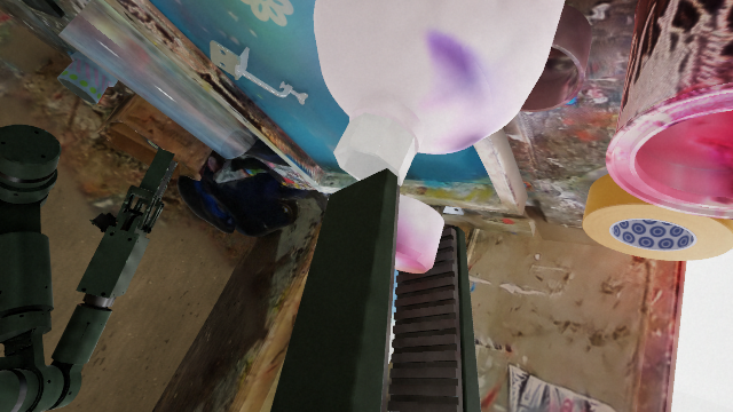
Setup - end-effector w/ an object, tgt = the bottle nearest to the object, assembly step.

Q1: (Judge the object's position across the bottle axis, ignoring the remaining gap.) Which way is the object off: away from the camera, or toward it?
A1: away
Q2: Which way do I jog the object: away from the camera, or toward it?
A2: toward
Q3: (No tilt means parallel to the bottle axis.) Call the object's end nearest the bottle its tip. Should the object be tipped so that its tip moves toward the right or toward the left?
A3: Its tip should move toward the right.
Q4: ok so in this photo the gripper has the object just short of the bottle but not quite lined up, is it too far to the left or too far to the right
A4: too far to the right
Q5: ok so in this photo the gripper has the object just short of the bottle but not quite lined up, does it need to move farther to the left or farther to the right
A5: farther to the left
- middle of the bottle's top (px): (367, 169)
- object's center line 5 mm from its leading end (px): (399, 226)
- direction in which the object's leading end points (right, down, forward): [0.32, -0.88, 0.34]
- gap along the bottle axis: 4 mm
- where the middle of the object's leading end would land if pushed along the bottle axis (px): (408, 201)
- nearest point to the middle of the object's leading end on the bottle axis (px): (361, 180)
